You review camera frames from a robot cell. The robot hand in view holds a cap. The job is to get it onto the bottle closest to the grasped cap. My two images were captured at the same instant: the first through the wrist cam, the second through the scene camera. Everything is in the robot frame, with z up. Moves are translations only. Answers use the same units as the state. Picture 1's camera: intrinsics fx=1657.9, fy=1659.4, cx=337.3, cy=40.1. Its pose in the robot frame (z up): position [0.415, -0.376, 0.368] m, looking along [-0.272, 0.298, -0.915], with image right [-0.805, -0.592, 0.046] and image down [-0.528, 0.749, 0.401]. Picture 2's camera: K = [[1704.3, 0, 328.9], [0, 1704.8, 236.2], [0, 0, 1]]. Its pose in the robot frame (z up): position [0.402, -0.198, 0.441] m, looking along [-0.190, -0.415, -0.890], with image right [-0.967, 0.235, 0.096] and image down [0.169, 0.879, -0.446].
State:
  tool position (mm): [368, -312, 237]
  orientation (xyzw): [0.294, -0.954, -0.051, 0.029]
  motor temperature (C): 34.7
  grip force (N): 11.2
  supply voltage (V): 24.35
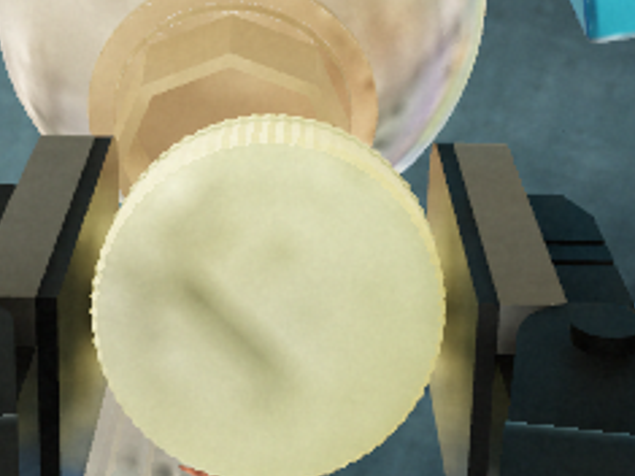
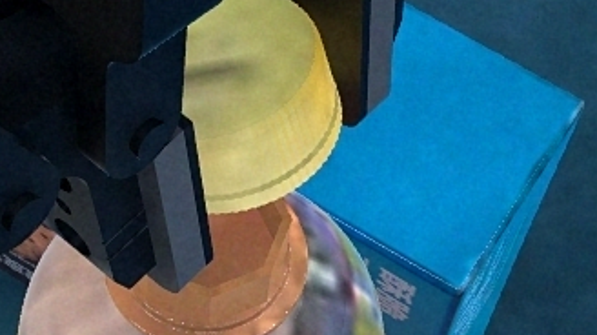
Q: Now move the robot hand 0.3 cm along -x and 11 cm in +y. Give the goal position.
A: [365, -202, 237]

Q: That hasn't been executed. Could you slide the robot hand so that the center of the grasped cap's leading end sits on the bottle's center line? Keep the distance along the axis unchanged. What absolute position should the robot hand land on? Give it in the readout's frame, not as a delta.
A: [371, -310, 237]
